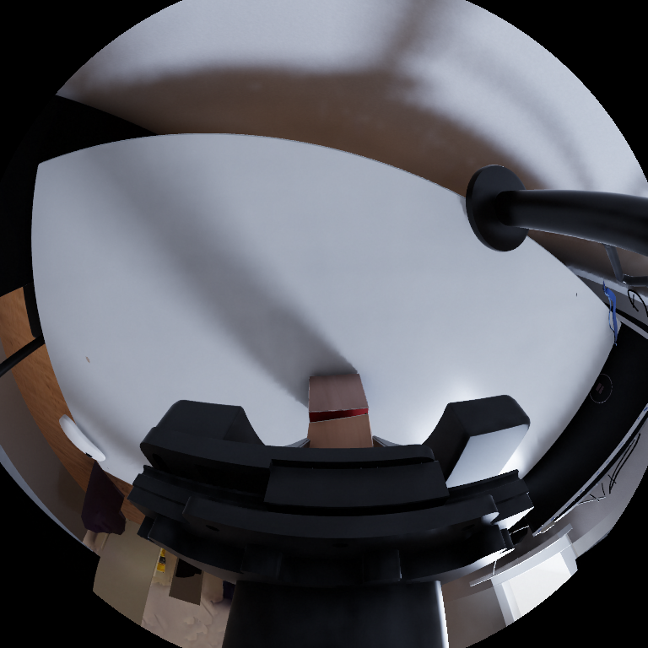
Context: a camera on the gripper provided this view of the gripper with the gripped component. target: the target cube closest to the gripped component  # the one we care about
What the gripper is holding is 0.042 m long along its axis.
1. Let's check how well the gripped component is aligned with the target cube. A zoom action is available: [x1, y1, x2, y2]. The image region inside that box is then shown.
[290, 370, 410, 490]
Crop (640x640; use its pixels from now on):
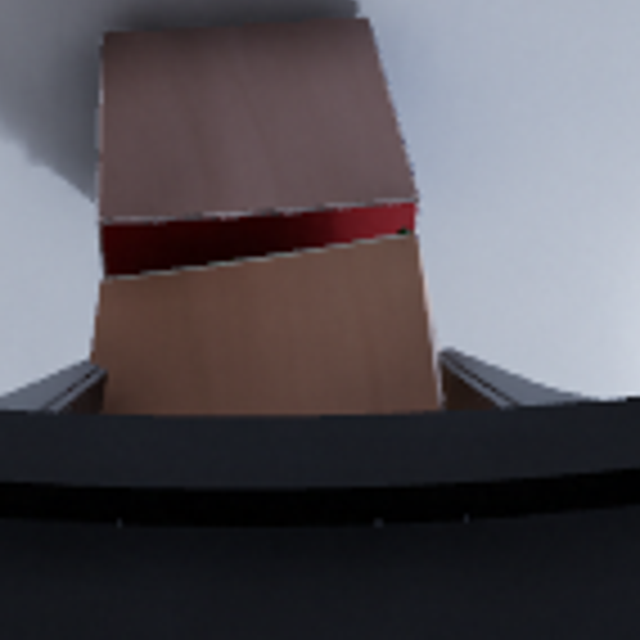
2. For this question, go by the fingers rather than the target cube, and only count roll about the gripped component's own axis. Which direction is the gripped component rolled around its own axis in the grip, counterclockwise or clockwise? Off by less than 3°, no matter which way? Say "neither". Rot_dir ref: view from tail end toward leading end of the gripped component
counterclockwise
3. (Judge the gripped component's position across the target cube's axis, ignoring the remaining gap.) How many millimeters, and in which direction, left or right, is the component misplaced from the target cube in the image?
2.7 mm, right
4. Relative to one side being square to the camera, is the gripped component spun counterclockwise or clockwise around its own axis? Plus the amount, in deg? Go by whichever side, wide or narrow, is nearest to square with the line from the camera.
counterclockwise, 10.5°
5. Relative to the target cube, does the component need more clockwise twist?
Yes.
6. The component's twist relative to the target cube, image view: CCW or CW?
CCW
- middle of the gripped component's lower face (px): (286, 352)
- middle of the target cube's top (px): (261, 320)
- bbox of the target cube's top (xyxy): [94, 197, 423, 420]
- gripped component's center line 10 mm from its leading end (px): (287, 411)
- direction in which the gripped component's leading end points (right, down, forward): [0.05, -0.39, 0.92]
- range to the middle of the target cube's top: 17.6 cm
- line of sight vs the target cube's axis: 48.2°
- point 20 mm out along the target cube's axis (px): (275, 438)
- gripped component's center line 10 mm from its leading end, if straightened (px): (294, 411)
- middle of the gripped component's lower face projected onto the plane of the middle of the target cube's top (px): (281, 316)
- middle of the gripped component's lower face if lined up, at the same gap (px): (265, 356)
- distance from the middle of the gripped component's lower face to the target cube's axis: 2.7 mm
